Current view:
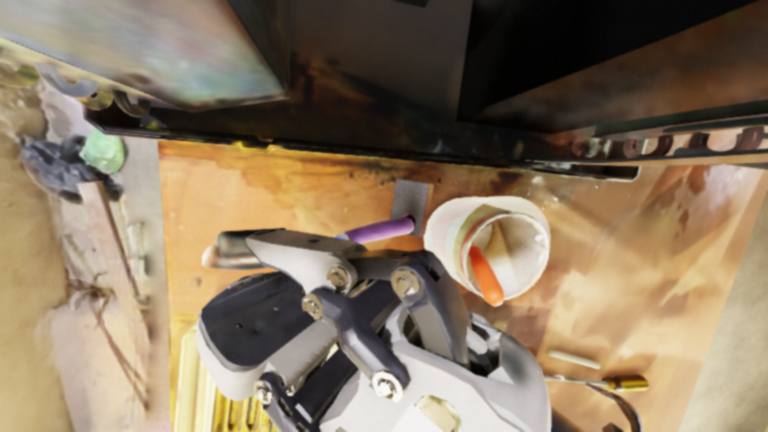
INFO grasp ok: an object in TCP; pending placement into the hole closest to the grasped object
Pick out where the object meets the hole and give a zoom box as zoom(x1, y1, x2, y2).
zoom(350, 170, 450, 270)
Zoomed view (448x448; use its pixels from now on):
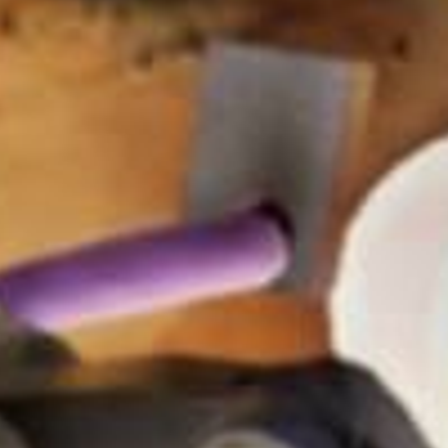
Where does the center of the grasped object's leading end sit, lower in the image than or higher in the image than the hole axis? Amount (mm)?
Lower, 2.7 mm
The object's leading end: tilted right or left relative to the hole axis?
Right
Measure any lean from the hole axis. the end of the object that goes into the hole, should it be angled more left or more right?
left
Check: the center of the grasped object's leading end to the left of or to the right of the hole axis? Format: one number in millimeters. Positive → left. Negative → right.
-0.7
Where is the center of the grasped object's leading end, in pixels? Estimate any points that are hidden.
[259, 249]
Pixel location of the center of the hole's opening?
[259, 233]
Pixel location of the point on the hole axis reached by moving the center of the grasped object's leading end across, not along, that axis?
[255, 234]
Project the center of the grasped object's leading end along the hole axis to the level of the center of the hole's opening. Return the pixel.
[262, 248]
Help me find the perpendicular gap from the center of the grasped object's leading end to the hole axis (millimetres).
2.8 mm
